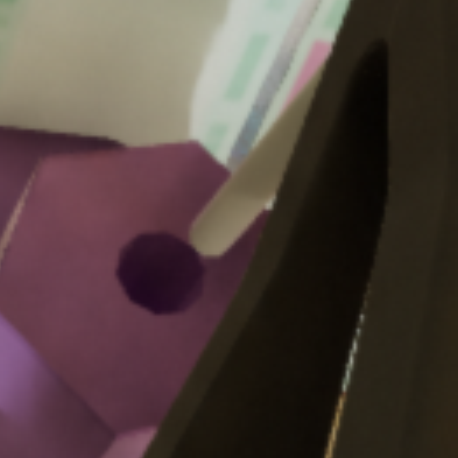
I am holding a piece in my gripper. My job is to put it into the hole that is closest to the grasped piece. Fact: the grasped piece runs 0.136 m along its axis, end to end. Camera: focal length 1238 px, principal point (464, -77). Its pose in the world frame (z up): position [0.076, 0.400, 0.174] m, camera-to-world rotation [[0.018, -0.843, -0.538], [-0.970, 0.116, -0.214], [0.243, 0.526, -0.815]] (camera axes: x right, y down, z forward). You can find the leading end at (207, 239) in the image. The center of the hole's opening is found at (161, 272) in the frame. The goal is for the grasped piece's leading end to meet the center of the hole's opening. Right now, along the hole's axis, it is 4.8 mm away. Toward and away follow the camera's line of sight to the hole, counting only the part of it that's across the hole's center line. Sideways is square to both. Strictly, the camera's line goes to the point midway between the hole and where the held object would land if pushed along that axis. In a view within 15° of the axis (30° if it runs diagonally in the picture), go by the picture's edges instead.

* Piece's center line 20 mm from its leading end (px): (276, 158)
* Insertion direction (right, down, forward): [-0.47, 0.66, 0.59]
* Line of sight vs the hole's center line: 33.5 degrees
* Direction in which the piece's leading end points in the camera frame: [-0.51, 0.61, 0.61]
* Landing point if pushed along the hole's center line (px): (194, 258)
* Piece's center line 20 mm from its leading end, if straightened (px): (270, 149)
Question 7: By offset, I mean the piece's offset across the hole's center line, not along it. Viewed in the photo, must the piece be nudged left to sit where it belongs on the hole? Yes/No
Yes
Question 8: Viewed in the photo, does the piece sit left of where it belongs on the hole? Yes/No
No
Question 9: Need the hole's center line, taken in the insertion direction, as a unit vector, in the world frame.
[-0.88, 0.41, -0.25]
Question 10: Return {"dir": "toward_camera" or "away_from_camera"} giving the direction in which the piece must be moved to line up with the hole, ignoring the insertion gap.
{"dir": "toward_camera"}
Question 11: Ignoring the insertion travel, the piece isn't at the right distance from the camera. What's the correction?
Bring it closer to the camera.
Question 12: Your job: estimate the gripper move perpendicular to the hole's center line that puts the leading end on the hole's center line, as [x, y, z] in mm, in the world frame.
[1.2, 3.9, 2.3]
